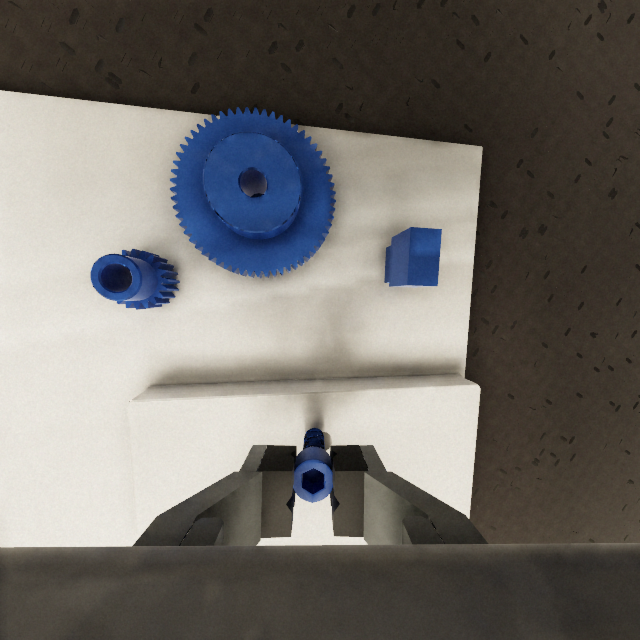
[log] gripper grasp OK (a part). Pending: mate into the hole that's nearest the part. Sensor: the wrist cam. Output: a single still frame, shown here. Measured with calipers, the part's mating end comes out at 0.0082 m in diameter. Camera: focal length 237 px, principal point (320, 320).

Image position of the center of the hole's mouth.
(321, 442)

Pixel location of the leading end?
(314, 437)

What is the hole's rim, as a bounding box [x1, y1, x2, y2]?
[311, 432, 331, 451]

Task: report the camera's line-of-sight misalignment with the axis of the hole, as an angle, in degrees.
34.2 deg

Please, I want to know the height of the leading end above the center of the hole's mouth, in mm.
2.1 mm

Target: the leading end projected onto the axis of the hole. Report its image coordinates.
(322, 445)

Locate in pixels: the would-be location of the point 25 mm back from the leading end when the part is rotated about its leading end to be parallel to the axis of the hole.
(323, 484)

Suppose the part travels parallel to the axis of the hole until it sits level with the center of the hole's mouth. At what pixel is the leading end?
(313, 434)

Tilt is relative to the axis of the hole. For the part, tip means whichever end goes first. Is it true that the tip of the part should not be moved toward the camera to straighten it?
No

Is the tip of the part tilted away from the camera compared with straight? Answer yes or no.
yes

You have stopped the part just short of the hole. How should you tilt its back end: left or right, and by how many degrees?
Right, 5.7°

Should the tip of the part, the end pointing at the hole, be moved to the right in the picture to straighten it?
No

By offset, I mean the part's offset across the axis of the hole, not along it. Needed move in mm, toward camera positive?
-4.5 mm

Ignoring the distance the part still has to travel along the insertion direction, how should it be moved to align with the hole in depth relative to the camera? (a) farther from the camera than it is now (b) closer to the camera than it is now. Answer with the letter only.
a
